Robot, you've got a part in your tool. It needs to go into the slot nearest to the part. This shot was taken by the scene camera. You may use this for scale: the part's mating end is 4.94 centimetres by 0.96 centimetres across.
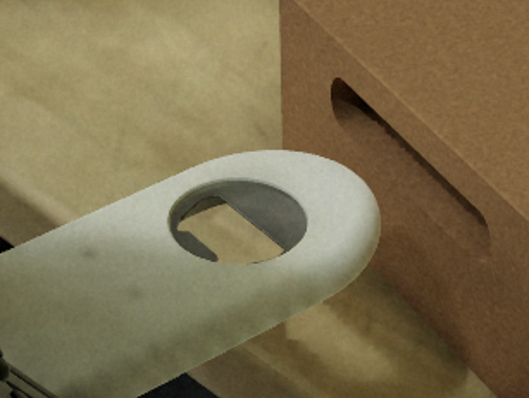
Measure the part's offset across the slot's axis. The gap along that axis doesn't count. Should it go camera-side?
No.
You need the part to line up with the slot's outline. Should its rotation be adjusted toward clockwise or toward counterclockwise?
It should be adjusted toward clockwise.
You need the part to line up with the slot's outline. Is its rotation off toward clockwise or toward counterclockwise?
It's off toward counterclockwise.
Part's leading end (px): [357, 181]
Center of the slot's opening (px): [406, 168]
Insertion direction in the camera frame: [0.79, -0.42, 0.45]
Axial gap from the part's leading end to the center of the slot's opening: 12.0 mm
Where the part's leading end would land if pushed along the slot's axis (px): [405, 157]
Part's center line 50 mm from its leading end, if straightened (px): [139, 290]
